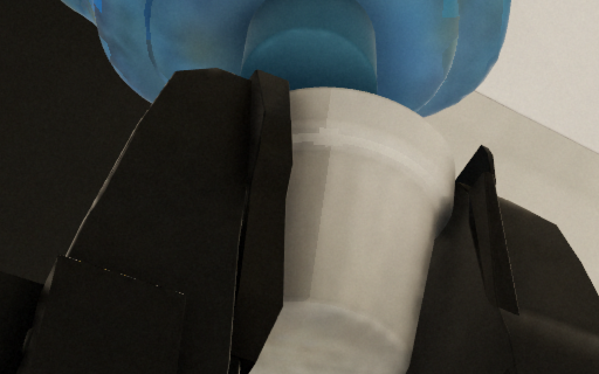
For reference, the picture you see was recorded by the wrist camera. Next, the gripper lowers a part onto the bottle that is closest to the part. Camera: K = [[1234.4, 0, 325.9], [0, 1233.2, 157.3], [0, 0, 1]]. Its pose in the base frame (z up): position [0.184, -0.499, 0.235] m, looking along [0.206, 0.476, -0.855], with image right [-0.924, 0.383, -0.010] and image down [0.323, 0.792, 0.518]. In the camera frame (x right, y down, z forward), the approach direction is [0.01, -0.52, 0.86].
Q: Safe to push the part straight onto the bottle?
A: Not yet. Tilt the part's tail end 6.0 degrees right and 20.4 degrees toward the camera, pivoting on its leading end. Move the part 4 mm left and 4 mm toward the camera. Then slide it straight on.
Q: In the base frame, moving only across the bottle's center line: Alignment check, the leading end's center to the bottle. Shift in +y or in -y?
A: -y
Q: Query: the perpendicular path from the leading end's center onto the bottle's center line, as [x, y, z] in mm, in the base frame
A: [1.6, -5.5, 0.0]
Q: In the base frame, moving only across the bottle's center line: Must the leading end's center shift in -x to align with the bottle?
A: No
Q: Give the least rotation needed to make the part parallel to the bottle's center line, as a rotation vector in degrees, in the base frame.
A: [16, -14, 0]
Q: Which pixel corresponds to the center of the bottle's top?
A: [308, 91]
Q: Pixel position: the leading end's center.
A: [339, 161]
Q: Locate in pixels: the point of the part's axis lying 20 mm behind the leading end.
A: [316, 321]
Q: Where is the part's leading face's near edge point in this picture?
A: [338, 84]
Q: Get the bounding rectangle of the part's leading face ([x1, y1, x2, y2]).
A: [225, 83, 456, 229]
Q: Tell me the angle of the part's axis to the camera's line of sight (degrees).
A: 52.0 degrees
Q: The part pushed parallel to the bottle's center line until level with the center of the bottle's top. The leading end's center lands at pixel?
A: [339, 126]
